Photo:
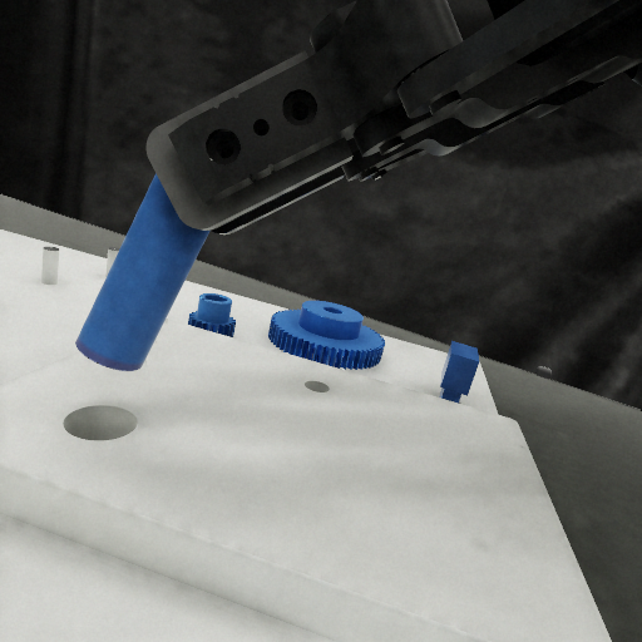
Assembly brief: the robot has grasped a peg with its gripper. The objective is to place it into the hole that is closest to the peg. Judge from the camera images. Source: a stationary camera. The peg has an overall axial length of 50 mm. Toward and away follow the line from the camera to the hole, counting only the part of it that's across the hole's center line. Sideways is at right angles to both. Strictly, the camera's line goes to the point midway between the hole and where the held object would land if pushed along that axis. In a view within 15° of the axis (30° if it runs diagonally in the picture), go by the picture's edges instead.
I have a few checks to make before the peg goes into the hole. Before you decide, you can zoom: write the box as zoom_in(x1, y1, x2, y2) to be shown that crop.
zoom_in(0, 150, 350, 500)
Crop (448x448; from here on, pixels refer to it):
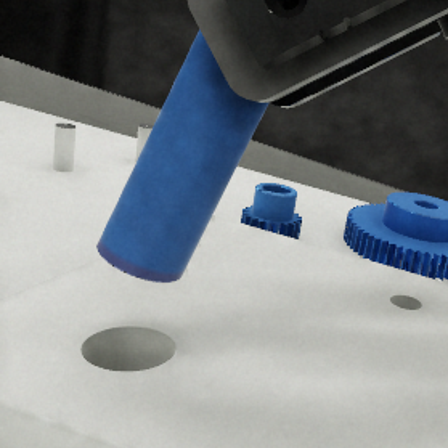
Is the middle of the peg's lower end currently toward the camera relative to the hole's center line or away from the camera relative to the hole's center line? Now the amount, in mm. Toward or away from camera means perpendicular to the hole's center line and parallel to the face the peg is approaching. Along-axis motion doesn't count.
0 mm
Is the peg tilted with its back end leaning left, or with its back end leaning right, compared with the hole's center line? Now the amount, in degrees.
right, 18°
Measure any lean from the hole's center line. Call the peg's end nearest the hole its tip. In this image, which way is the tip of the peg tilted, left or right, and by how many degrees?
Left, 18 degrees
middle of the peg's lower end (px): [139, 262]
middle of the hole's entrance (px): [130, 347]
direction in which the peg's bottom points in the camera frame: [-0.48, 0.87, 0.11]
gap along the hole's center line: 18 mm
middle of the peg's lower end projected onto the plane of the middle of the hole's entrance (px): [131, 346]
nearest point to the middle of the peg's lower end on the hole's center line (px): [138, 262]
